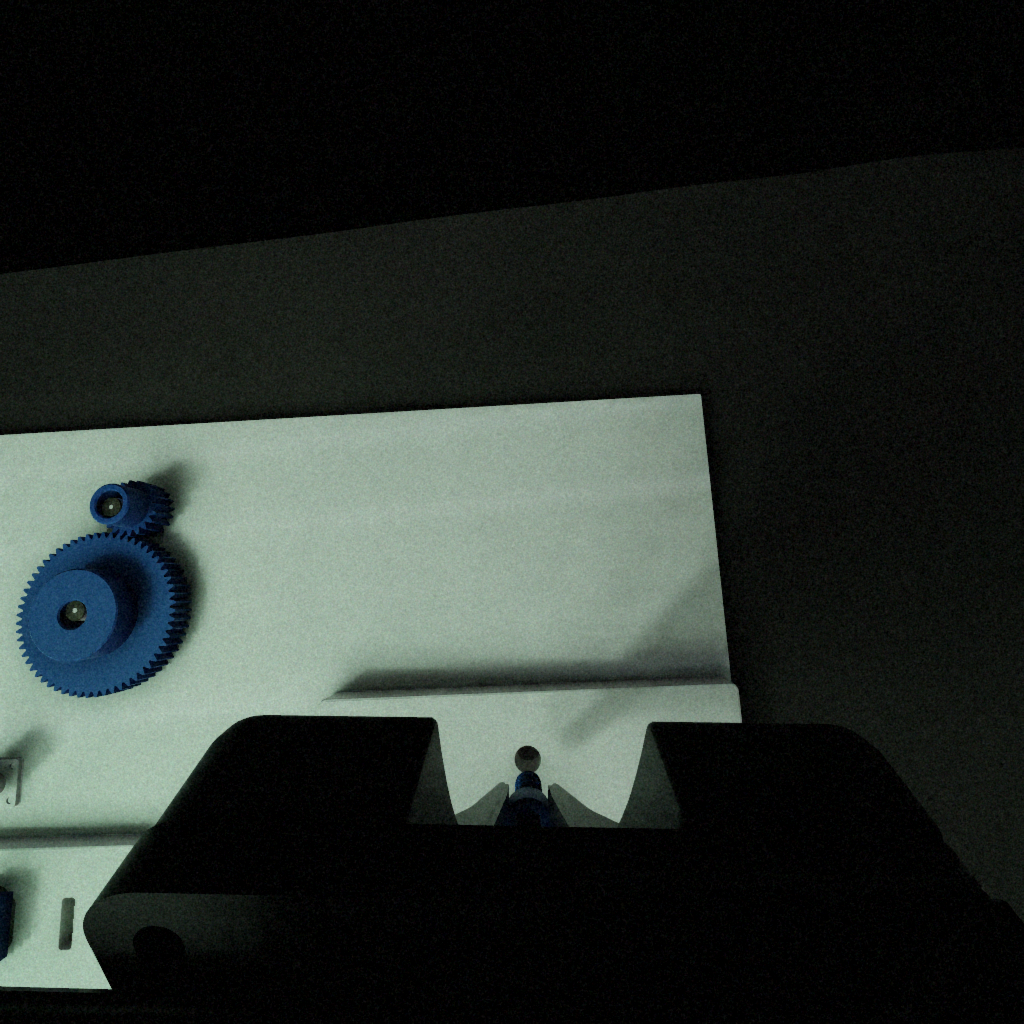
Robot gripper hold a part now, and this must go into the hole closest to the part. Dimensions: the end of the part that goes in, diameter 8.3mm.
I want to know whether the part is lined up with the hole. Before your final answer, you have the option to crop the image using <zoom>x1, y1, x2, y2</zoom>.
<zoom>470, 730, 590, 850</zoom>
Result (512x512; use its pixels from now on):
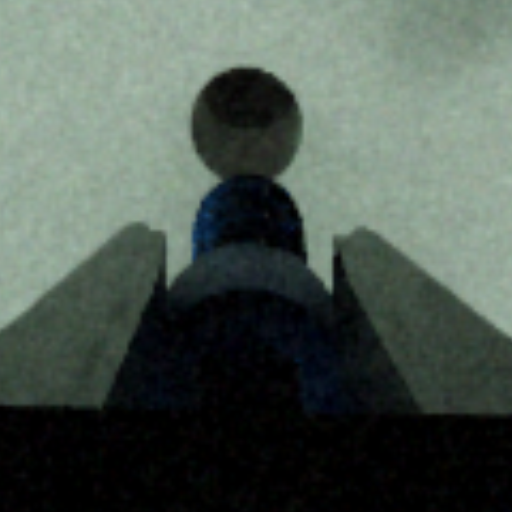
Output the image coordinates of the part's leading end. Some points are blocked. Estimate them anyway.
(248, 230)
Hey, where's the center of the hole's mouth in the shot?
(246, 125)
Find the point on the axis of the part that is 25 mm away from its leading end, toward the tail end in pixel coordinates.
(245, 373)
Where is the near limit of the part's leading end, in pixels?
(250, 170)
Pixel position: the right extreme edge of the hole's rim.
(302, 128)
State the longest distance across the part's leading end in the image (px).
120 px
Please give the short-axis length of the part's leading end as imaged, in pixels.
110 px
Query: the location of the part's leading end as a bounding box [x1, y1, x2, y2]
[192, 170, 304, 290]
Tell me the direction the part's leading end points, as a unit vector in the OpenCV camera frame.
[0.04, 0.15, 0.99]
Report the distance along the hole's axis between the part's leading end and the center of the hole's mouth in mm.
18 mm
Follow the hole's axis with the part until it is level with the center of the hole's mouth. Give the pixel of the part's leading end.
(250, 153)
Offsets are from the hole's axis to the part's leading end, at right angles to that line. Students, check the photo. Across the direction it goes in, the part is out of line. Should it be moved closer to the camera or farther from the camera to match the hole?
Closer
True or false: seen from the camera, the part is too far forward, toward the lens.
False
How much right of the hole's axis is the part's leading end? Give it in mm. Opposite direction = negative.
0
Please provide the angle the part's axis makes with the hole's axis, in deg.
0°
